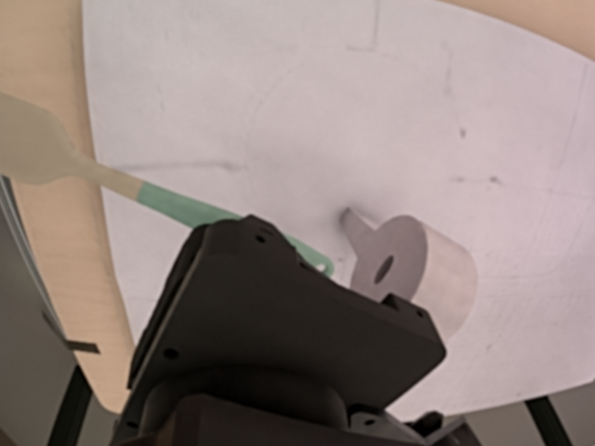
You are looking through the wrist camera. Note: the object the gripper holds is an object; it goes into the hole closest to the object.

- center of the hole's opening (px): [383, 269]
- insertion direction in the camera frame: [0.89, 0.36, 0.29]
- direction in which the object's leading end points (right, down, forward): [0.88, 0.37, 0.29]
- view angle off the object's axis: 64°
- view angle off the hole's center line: 56°
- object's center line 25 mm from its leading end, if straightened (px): [292, 256]
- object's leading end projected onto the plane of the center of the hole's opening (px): [375, 291]
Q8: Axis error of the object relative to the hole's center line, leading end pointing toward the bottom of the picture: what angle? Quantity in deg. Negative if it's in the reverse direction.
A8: +1
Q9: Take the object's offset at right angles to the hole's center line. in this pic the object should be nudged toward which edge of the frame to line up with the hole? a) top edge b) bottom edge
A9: a
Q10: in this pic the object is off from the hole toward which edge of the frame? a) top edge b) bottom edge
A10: b
